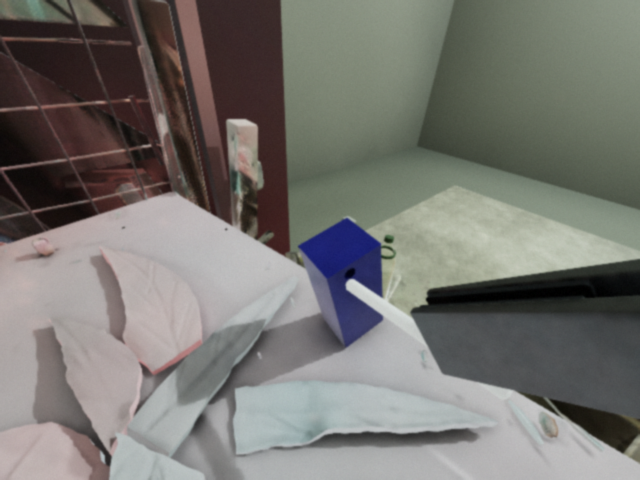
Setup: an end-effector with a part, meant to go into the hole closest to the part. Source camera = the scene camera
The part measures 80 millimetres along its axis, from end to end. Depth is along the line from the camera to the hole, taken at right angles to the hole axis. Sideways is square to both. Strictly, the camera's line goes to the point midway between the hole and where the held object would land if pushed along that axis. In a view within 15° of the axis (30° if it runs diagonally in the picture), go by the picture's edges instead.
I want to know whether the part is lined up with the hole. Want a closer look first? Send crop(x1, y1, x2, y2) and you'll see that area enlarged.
crop(310, 230, 410, 330)
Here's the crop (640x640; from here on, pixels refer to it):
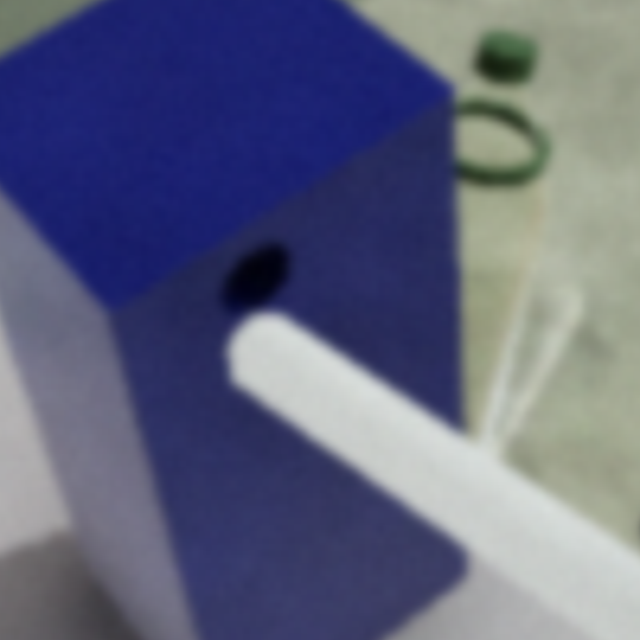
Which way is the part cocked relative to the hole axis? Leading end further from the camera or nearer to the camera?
Nearer
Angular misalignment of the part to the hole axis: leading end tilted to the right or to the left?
Left
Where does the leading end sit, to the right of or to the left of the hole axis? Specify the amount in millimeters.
Left, 4.4 mm
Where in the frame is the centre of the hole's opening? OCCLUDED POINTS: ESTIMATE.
(256, 279)
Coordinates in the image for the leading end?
(243, 338)
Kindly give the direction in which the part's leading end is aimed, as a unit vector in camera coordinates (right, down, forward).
[-0.71, -0.44, 0.54]
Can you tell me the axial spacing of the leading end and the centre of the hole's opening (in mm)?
3.7 mm
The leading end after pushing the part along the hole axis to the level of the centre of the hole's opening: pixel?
(217, 311)
